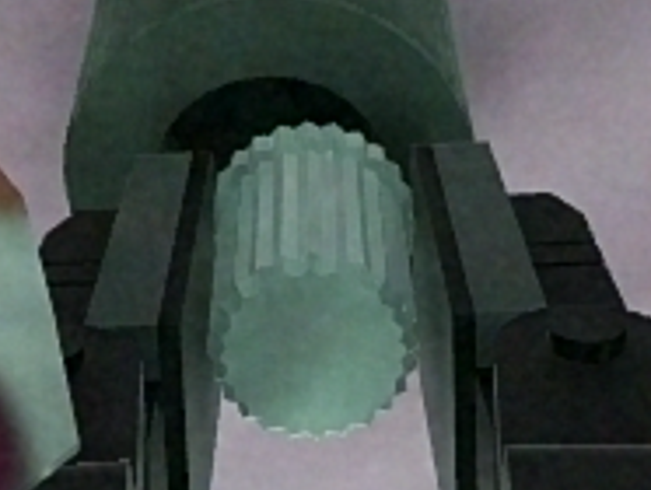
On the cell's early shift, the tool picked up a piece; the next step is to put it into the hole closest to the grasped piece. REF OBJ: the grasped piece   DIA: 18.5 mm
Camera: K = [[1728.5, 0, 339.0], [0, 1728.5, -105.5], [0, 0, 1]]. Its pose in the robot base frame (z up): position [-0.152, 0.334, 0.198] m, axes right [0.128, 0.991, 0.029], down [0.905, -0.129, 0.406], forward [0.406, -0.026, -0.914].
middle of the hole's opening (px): (270, 177)
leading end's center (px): (311, 216)
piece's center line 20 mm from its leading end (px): (313, 332)
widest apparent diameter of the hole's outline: 233 px
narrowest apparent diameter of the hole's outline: 196 px
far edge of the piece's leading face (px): (311, 309)
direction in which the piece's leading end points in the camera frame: [-0.02, -0.28, 0.96]
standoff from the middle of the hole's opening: 6.3 mm
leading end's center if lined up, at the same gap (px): (270, 216)
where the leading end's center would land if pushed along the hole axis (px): (310, 177)
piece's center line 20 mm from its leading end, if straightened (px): (314, 361)
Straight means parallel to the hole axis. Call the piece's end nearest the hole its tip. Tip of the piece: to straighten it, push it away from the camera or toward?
Toward
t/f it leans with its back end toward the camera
true
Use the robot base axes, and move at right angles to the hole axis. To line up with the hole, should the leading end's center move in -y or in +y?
-y
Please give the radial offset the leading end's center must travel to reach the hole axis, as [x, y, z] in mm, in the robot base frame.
[-0.6, -3.6, 0.0]
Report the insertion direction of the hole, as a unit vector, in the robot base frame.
[0.00, 0.00, -1.00]
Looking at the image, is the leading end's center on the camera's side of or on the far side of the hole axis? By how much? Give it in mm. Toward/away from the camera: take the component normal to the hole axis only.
far side, 0.1 mm
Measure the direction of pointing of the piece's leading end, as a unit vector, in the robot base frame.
[0.14, -0.01, -0.99]
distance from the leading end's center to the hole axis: 3.7 mm
